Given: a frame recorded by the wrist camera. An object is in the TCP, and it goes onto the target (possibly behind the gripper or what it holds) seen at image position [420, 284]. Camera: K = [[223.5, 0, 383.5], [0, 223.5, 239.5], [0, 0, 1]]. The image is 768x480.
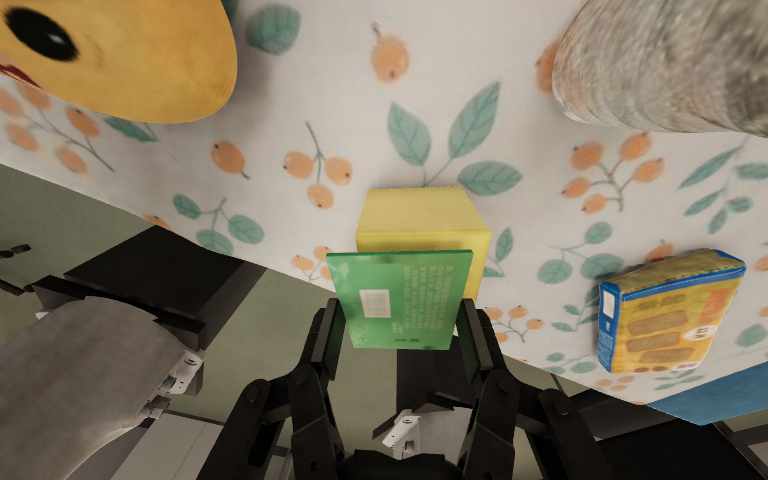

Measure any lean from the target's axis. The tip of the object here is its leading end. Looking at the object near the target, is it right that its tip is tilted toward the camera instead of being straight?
Yes

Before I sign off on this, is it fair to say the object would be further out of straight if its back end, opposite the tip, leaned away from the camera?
Yes

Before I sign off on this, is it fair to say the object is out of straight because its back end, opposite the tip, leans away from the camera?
Yes

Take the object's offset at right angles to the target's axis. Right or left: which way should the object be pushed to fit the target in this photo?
It should be pushed to the right.

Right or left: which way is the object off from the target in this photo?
It's off to the left.

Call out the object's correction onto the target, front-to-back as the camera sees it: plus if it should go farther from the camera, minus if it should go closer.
-11 mm

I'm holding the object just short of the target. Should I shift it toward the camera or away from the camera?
I should shift it toward the camera.
